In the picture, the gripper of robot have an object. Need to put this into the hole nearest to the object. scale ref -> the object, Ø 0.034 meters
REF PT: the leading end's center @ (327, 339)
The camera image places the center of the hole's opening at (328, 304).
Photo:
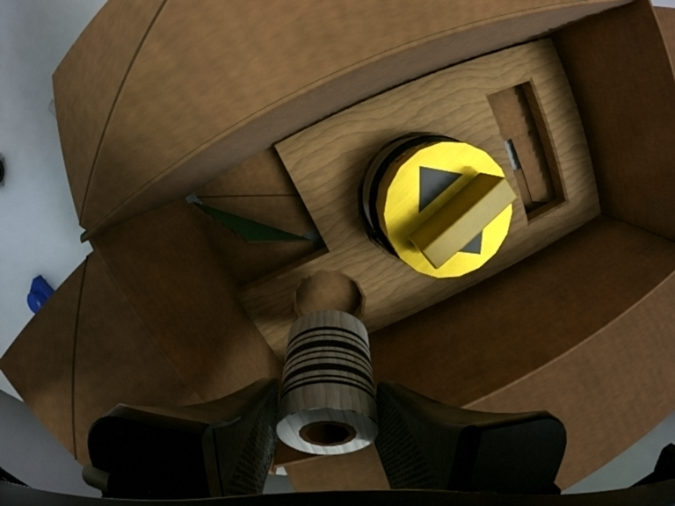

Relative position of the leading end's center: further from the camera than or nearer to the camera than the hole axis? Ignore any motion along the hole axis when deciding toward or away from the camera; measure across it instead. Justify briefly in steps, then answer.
Leading end at (327, 339), hole at (328, 304)
Gap along the axis ≈ 36.6 mm
Pushed straight in, it lands at (328, 301)
Its miss has a component of 3.6 px nearer to the camera
Scale that way ≈ 1.67 px/mm
Offset = 3.6 / 1.67 = 2.2 mm
So: nearer
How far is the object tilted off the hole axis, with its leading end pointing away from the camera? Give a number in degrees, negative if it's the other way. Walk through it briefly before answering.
If it were straight, the object would be seen about 34° from end-on
It's seen about 45° from end-on
Its rear end leans 45 - 34 = 11° further from the camera, so its leading end points nearer to the camera
So: -11
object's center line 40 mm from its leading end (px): (327, 419)
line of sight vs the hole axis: 28°
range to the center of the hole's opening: 17.2 cm
